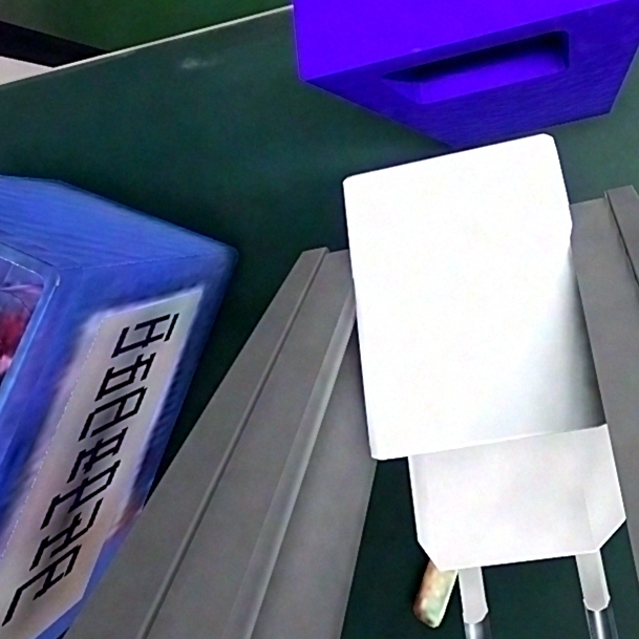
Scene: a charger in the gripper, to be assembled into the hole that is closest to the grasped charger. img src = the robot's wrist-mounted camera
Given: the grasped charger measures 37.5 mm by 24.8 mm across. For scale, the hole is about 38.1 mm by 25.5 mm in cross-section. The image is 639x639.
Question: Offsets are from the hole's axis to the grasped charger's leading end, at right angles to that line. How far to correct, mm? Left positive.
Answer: -8.0 mm
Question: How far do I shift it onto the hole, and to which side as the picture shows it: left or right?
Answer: 8.0 mm to the right
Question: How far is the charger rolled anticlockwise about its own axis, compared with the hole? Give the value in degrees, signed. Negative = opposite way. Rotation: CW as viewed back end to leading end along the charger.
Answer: 0
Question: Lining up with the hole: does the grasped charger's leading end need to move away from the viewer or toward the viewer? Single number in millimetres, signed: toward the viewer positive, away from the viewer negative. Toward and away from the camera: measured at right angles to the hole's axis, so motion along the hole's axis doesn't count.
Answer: -4.1
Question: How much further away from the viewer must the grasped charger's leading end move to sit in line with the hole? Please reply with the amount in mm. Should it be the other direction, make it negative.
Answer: 4.1
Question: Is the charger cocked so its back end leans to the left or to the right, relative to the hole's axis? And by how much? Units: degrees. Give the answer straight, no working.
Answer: 0°
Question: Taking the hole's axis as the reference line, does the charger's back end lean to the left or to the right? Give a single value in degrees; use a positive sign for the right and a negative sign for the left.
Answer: 0
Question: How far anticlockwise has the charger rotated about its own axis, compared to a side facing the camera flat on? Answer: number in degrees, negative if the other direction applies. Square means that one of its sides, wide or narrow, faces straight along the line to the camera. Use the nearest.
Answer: 14
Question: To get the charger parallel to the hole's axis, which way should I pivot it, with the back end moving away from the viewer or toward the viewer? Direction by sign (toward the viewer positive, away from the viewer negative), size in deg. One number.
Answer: 0
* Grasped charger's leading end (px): [460, 162]
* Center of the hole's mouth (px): [482, 72]
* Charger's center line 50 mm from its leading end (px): [509, 454]
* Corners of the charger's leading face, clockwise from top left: [336, 178], [550, 130], [556, 149], [395, 184]
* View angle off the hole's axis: 71°
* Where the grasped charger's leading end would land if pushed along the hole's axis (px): [444, 73]
